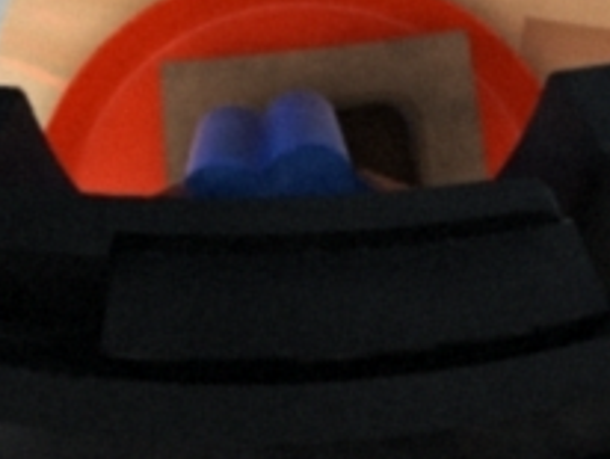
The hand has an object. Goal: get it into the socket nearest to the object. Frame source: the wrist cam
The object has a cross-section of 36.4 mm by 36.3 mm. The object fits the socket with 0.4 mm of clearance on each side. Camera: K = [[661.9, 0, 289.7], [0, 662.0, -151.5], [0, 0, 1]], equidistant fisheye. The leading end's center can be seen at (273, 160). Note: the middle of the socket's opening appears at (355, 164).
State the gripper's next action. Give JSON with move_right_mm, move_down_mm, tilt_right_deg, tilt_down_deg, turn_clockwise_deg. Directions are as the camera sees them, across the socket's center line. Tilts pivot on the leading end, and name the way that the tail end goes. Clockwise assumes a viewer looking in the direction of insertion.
{"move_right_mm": 21.6, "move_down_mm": 1.7, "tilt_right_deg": -6, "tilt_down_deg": -22, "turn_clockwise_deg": 7}
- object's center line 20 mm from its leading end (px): (274, 192)
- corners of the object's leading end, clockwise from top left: (188, 111), (327, 82), (355, 204), (222, 231)
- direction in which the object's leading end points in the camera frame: [-0.04, 0.08, 1.00]
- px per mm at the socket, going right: 3.5
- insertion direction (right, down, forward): [0.07, 0.44, 0.90]
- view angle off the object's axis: 23 degrees
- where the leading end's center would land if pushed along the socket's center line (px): (280, 159)
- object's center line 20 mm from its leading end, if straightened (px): (265, 162)
